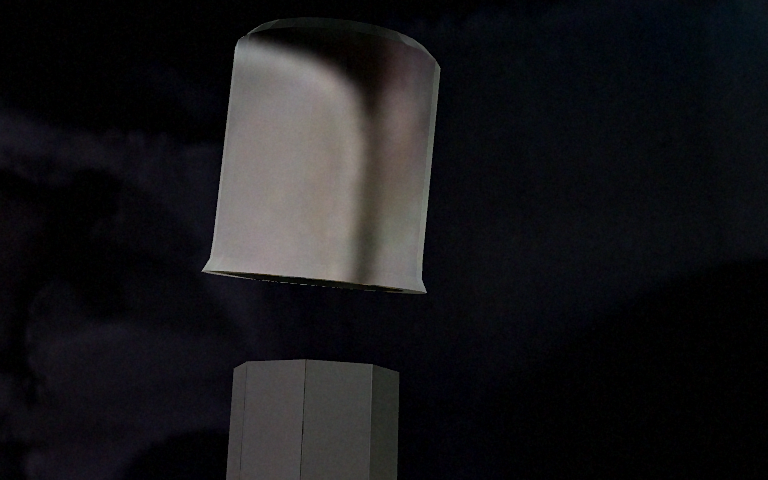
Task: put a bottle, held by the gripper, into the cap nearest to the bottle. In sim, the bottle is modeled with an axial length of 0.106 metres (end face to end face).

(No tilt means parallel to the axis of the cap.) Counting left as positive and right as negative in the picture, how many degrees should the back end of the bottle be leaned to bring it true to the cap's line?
4°

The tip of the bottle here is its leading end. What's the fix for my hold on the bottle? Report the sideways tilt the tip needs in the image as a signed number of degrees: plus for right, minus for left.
4°

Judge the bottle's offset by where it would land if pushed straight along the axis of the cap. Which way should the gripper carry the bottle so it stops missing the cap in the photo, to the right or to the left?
It should carry it to the left.

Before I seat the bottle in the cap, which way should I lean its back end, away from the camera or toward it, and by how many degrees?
Away from the camera, by 11 degrees.
